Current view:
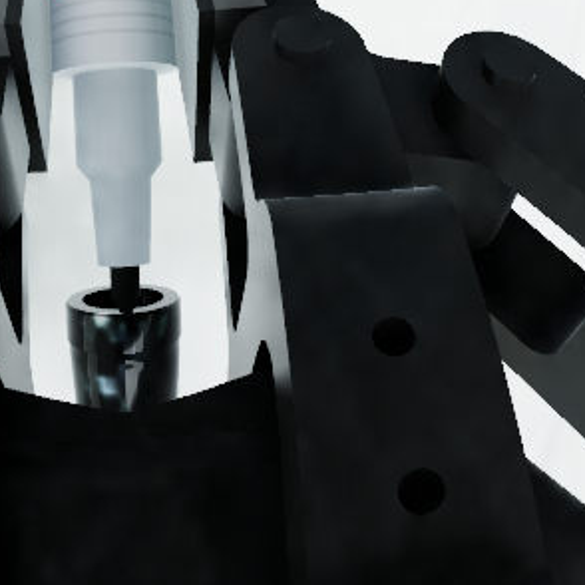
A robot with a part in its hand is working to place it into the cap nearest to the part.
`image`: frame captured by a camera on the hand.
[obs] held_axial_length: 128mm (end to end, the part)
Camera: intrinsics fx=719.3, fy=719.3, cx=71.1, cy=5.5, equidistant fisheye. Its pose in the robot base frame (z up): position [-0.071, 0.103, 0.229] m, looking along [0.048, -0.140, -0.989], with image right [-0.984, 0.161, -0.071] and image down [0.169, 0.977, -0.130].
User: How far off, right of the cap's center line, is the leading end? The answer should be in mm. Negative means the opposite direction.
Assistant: 0.4
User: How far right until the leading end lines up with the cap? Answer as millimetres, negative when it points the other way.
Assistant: -0.4
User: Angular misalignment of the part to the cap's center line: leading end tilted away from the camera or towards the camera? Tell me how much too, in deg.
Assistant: 6 deg towards
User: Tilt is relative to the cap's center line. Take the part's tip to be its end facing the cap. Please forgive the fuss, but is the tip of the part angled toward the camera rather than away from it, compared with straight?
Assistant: Yes
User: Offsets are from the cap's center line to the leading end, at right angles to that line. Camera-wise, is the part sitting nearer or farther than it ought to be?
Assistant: nearer
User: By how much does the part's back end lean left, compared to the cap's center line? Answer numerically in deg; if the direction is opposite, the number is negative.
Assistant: 0
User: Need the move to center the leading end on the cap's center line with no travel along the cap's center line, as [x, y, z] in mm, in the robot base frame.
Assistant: [0.5, -0.1, -9.7]
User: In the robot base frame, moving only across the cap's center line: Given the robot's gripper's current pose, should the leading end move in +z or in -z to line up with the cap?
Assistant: -z
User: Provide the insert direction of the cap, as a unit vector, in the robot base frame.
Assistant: [0.11, 0.99, 0.00]
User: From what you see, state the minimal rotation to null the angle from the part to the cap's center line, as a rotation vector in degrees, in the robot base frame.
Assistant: [-6, 1, 0]
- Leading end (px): (126, 313)
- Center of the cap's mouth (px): (122, 297)
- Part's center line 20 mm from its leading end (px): (119, 161)
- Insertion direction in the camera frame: [0.05, 0.99, -0.13]
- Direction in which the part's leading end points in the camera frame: [0.05, 0.97, -0.24]
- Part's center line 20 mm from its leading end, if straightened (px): (119, 161)
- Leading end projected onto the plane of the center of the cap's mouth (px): (126, 317)
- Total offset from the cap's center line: 9.7 mm
